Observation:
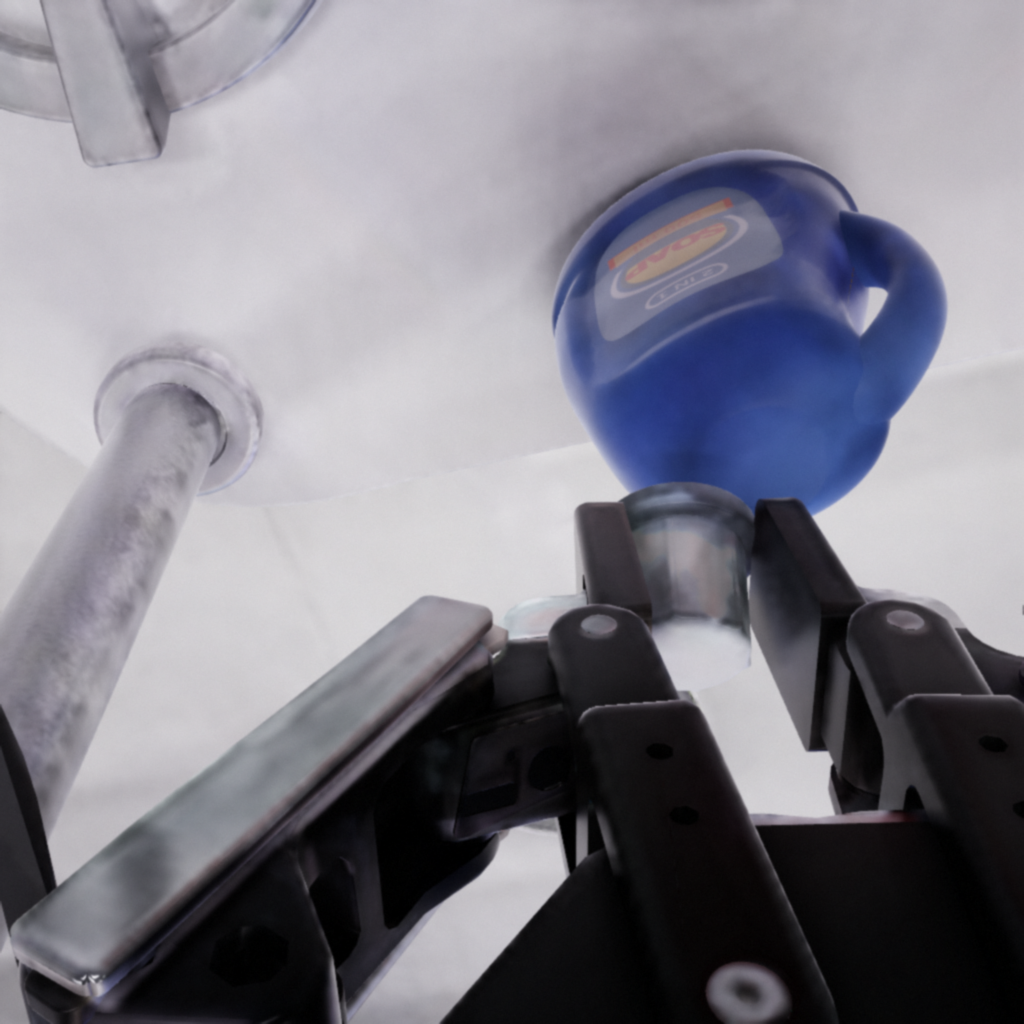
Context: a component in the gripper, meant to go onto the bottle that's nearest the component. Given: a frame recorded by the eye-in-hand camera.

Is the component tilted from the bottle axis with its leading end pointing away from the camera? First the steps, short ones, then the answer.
Leading end at (676, 535)
20 mm back along its center line: (684, 635)
If it were straight, that would be at (693, 610)
The difference has a component of 25.1 px away from the camera
At about 5.31 px/mm, that's 25.1 / 5.31 = 4.7 mm
Its back end leans asin(4.7 / 20) = 14° that way, so its leading end points toward the camera
So: No
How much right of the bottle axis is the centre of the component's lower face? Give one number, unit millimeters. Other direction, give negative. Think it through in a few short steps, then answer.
Leading end at (676, 535), bottle at (765, 466)
Gap along the axis ≈ 12.9 mm
Pushed straight on, it lands at (667, 494)
Its miss has a component of 101.8 px left
Scale that way ≈ 5.95 px/mm
Offset = 101.8 / 5.95 = 17.1 mm
So: -17.1
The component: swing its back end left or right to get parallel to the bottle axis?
Right
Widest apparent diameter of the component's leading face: 163 px
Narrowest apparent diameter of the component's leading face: 106 px
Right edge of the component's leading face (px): (757, 520)
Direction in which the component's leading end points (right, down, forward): [0.04, -0.74, 0.67]
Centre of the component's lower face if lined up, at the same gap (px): (780, 507)
